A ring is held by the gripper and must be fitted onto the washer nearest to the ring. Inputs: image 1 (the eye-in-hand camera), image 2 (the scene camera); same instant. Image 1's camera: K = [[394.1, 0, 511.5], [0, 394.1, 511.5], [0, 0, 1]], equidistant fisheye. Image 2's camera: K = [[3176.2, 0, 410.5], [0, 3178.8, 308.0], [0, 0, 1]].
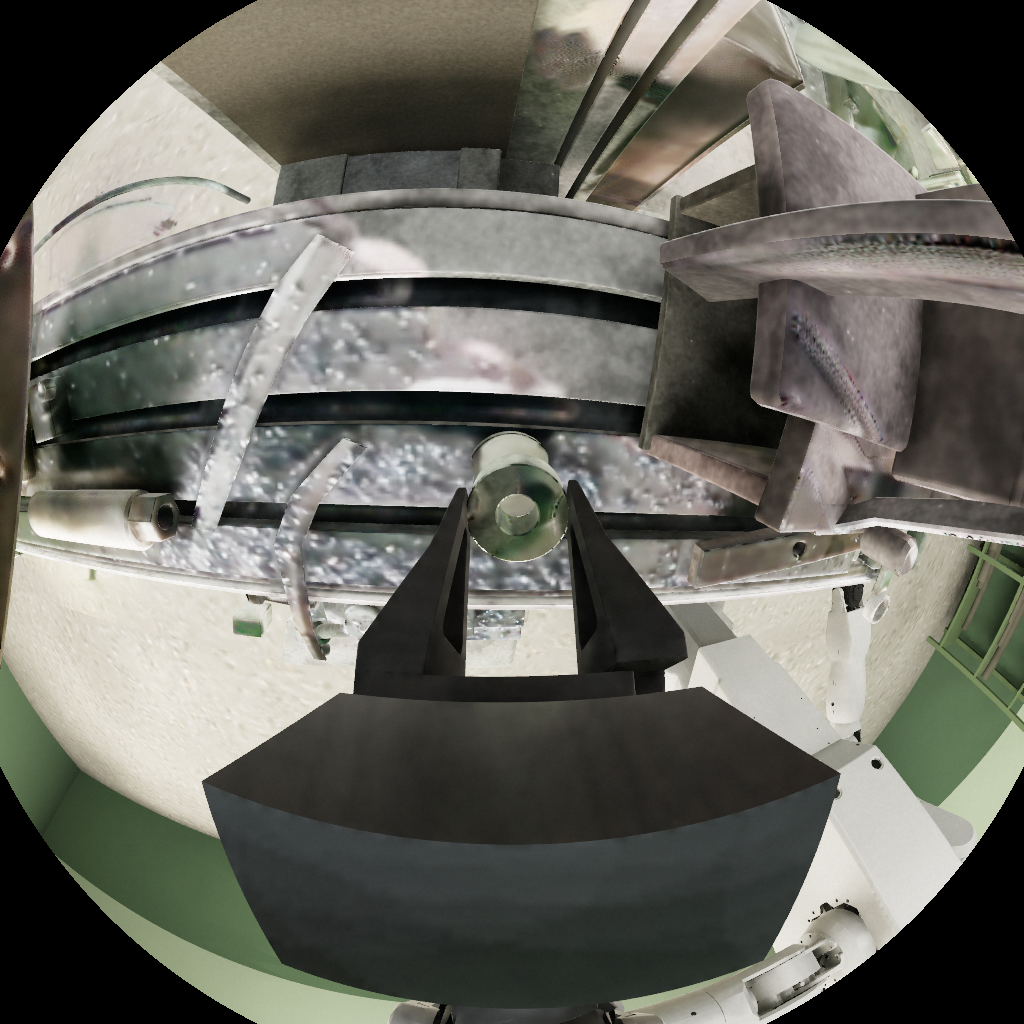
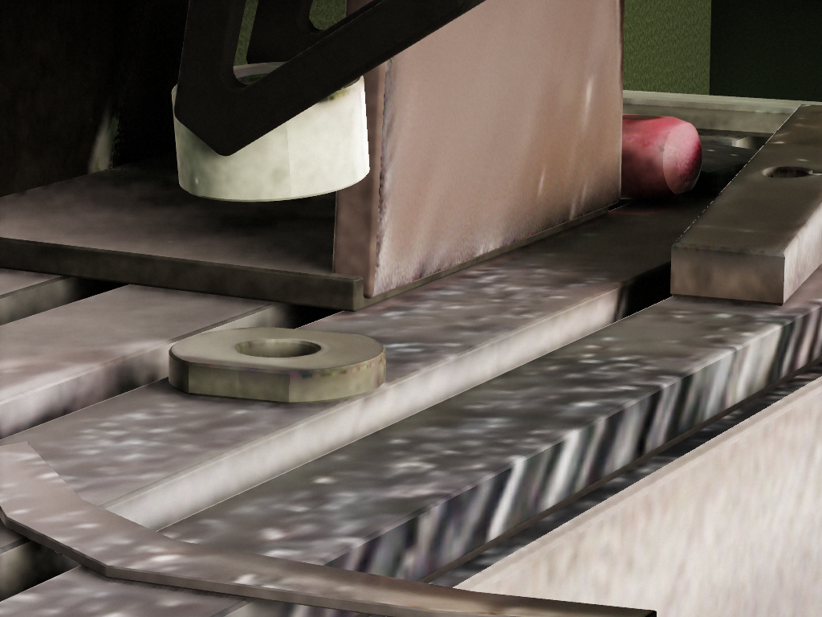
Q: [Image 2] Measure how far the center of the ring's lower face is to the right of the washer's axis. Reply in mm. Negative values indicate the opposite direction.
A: -0.5
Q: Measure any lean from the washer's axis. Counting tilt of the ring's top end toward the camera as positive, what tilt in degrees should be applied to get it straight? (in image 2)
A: -5°
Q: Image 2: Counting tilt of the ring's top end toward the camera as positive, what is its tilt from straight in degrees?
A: 5°
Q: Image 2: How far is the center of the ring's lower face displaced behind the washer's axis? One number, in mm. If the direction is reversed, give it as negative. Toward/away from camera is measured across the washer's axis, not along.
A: -0.1
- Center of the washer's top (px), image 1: (510, 476)
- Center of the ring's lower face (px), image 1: (517, 499)
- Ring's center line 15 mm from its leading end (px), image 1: (517, 510)
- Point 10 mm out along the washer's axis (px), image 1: (512, 482)
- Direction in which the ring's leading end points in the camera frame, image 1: [0.02, -0.33, 0.94]
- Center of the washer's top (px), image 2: (277, 348)
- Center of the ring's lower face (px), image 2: (274, 177)
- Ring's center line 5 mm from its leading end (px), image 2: (272, 154)
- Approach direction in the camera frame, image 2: [0.00, 0.98, 0.20]
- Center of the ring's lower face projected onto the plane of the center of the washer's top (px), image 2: (275, 348)
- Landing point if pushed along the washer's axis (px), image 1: (510, 476)
